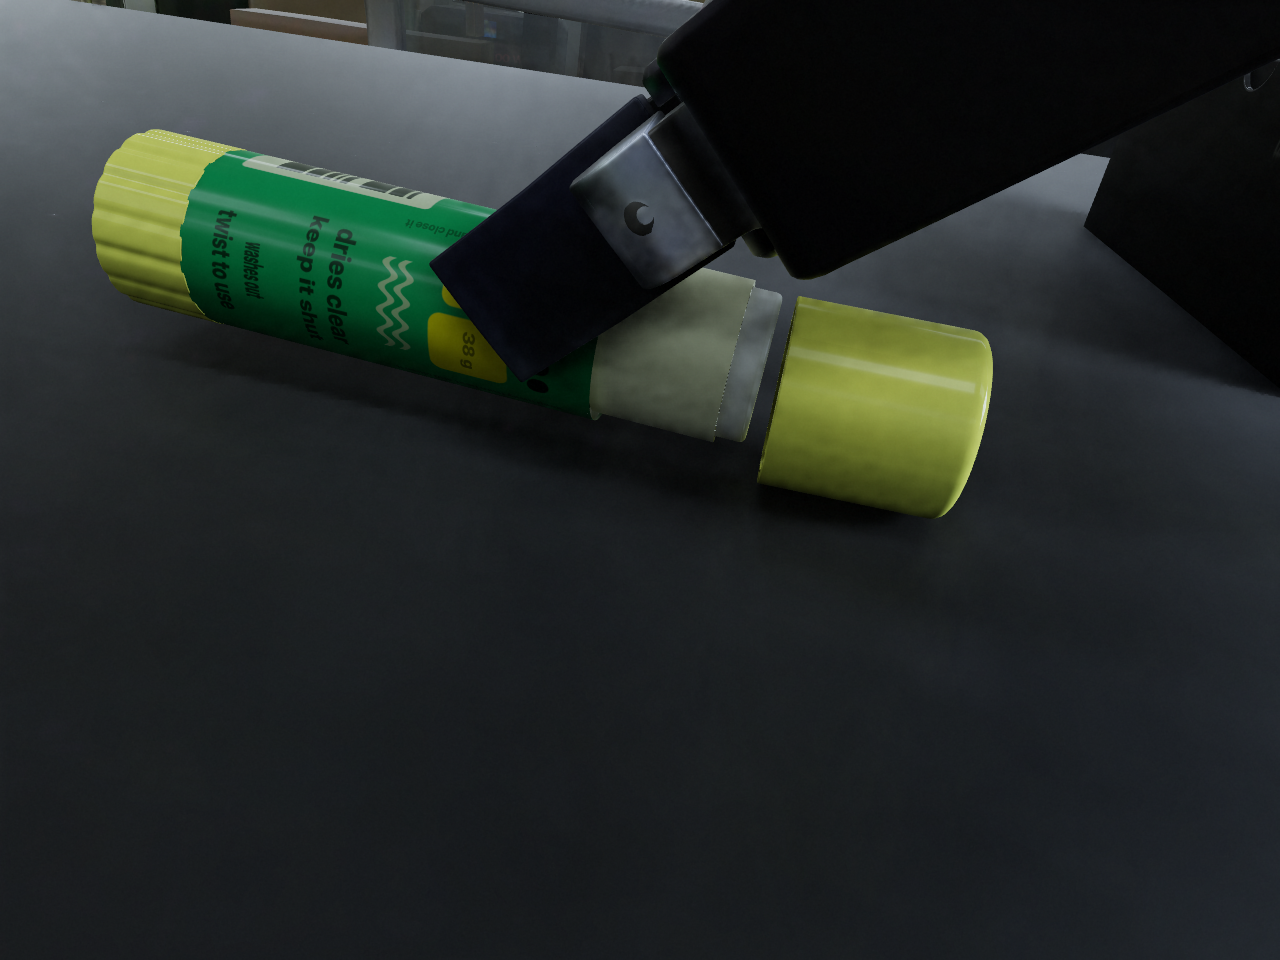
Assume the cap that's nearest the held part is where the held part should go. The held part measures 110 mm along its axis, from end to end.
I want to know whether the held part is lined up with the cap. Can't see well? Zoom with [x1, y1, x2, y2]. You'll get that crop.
[140, 20, 910, 790]
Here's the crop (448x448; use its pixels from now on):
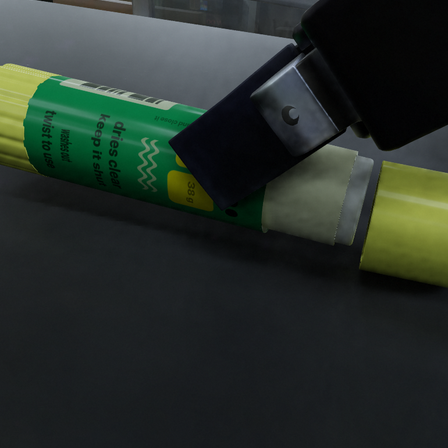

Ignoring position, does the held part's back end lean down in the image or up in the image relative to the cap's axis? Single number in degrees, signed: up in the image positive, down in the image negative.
3

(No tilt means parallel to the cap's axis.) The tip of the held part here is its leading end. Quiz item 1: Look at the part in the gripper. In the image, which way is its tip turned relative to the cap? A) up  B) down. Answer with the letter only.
B

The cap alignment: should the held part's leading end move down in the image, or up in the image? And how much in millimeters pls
2.9 mm down

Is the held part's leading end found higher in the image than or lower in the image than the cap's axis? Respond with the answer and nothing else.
Higher

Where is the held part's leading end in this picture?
[362, 203]

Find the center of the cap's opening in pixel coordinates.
[370, 215]

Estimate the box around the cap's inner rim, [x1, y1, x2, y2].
[360, 165, 381, 263]

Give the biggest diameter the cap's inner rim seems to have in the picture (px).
100

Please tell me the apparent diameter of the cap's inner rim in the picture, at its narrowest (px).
2

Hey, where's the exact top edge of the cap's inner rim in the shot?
[381, 165]

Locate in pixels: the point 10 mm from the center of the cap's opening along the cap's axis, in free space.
[335, 208]

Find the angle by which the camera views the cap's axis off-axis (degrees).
89

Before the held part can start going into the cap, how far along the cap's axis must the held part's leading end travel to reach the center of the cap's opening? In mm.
2.8 mm

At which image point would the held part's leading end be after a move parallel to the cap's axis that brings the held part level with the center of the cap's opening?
[372, 205]

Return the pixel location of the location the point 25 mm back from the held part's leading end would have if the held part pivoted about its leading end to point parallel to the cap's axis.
[276, 186]
